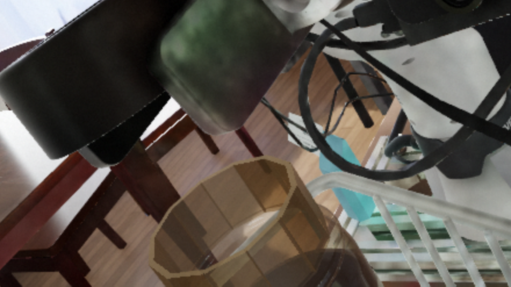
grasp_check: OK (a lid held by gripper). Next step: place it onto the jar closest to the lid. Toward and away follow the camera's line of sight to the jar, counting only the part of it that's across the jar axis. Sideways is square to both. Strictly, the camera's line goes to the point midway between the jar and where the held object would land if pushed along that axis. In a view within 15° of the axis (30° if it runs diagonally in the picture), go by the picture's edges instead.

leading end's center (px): (138, 91)
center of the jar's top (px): (220, 212)
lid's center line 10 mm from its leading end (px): (108, 53)
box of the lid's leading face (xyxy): [49, 28, 225, 160]
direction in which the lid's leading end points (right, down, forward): [0.57, 0.80, 0.20]
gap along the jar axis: 34.3 mm
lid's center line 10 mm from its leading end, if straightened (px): (111, 53)
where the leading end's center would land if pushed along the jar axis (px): (220, 212)

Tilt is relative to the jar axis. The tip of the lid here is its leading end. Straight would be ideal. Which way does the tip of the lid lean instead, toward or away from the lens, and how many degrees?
Toward the lens, 10.4°

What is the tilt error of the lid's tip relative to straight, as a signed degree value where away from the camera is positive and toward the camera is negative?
-10.4°

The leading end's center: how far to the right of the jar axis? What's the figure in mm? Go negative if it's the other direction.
0.0

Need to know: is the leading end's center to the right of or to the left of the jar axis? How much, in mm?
0.0 mm
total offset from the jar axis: 0.1 mm
